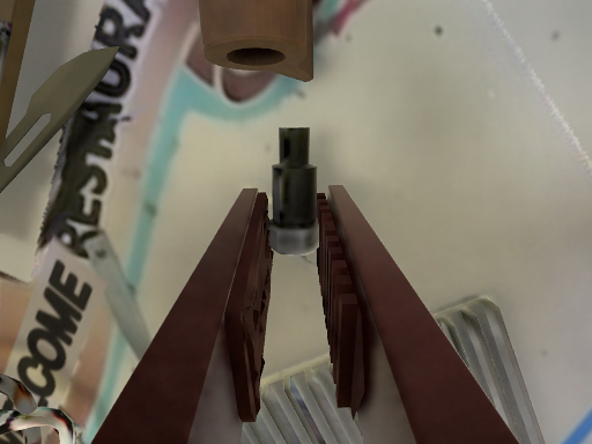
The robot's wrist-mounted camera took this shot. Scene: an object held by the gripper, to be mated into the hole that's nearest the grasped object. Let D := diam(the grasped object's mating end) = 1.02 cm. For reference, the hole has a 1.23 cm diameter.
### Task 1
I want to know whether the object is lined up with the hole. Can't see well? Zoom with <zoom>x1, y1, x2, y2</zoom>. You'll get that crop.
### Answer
<zoom>120, 0, 470, 350</zoom>
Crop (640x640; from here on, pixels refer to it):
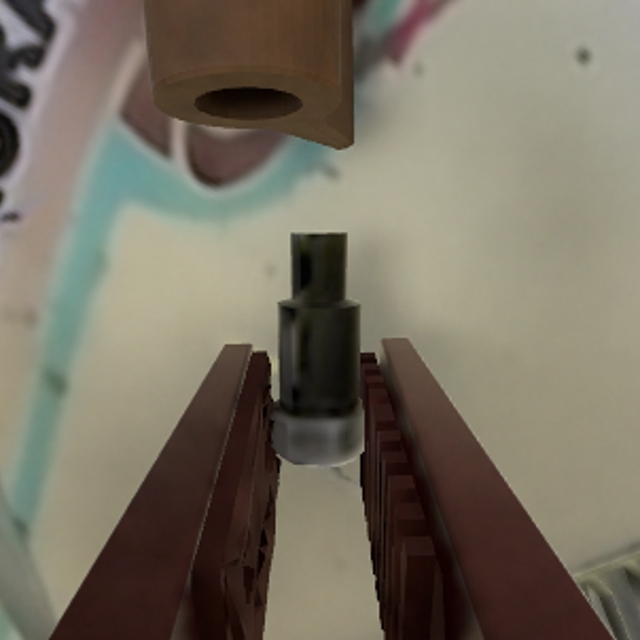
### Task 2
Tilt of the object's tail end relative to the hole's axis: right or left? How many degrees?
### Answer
1° left
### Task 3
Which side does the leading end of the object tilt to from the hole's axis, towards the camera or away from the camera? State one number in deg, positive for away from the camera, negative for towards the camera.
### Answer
-6
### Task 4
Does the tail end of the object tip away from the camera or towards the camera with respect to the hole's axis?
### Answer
Away
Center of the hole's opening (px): (248, 105)
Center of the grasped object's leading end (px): (319, 232)
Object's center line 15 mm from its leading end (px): (319, 357)
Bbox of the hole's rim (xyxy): [193, 86, 303, 120]
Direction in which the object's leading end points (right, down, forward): [0.00, -0.95, -0.32]
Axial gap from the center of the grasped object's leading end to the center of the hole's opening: 14 mm
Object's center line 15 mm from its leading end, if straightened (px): (322, 359)
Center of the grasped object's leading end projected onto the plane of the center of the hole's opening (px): (315, 98)
